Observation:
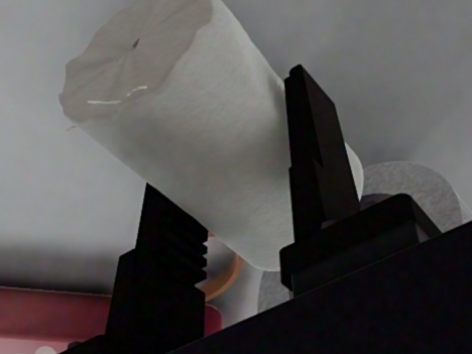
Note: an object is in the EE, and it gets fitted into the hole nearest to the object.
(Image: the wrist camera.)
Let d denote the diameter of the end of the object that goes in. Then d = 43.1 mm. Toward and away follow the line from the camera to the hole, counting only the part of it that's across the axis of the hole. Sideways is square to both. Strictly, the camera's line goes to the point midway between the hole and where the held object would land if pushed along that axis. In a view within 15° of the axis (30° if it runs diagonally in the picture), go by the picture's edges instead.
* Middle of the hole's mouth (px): (350, 256)
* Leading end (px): (298, 205)
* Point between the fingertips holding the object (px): (241, 129)
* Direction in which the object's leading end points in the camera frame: [0.55, 0.55, 0.63]

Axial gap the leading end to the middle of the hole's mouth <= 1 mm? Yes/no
No
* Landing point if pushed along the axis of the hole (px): (351, 255)

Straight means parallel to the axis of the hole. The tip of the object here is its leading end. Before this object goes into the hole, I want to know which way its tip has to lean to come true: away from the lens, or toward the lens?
Toward the lens

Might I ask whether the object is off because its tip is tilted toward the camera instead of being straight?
No
